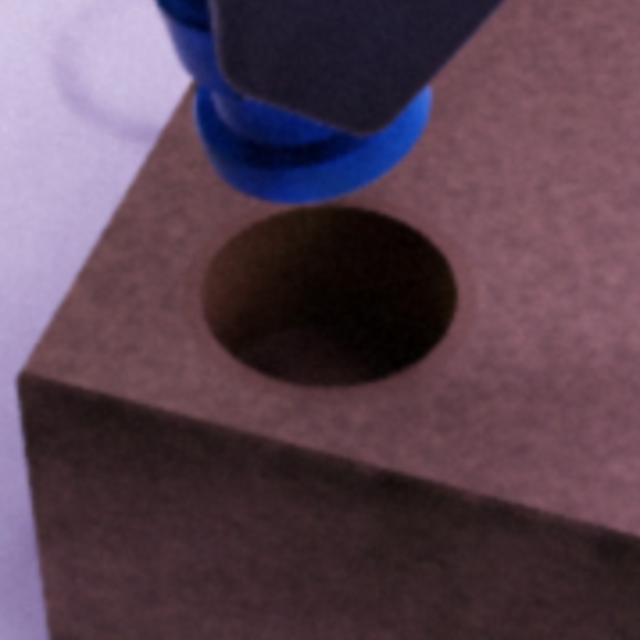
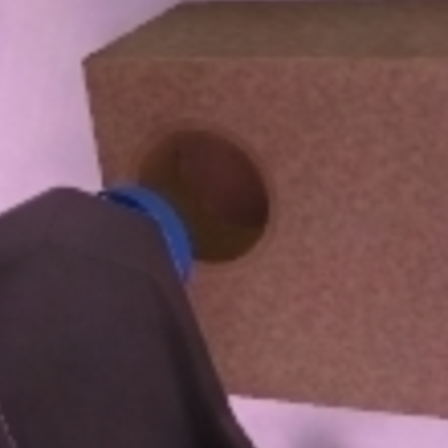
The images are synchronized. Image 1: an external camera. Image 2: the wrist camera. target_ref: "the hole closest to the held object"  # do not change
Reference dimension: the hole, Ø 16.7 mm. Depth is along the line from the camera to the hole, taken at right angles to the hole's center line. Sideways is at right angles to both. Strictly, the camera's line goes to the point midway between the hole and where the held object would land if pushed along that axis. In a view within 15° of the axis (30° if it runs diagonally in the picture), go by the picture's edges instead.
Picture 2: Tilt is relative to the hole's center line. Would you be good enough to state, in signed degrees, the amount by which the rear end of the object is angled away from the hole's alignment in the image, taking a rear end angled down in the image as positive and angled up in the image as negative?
-13°
